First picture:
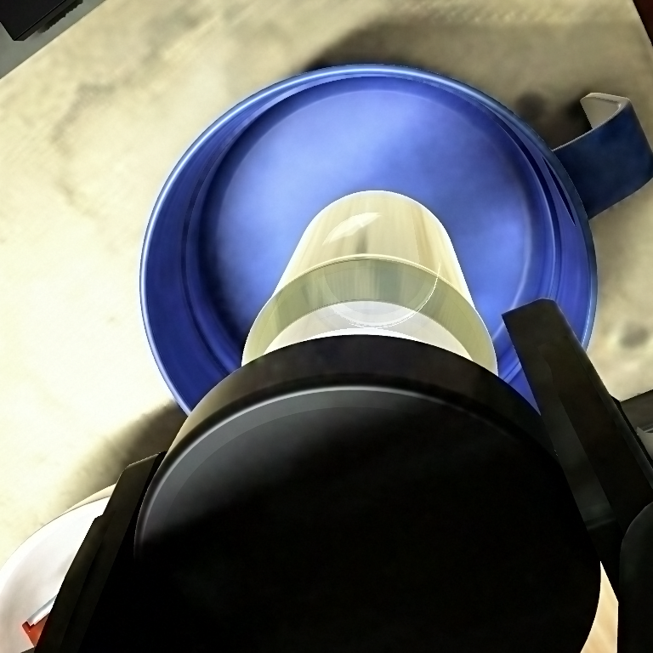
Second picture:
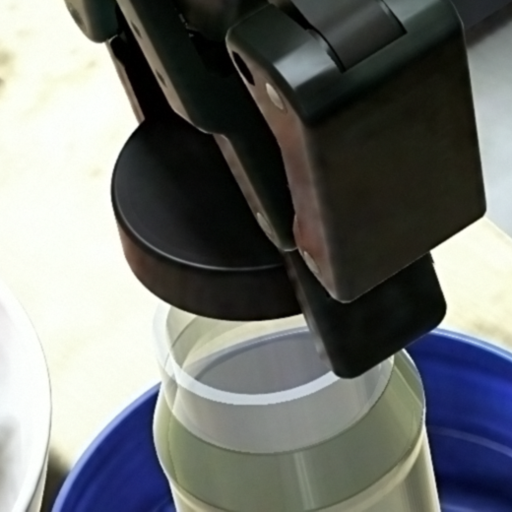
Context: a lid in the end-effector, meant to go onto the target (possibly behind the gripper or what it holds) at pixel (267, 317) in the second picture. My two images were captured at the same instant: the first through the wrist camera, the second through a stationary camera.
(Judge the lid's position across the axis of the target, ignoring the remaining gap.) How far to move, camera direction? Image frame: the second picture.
1.2 mm away from the camera.
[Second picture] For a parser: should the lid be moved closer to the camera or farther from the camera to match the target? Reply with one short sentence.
It should be moved farther from the camera.
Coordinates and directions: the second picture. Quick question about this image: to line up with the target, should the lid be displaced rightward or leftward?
It should be displaced leftward.
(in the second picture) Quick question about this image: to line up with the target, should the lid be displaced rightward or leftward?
It should be displaced leftward.
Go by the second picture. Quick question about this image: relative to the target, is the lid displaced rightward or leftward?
It's displaced rightward.
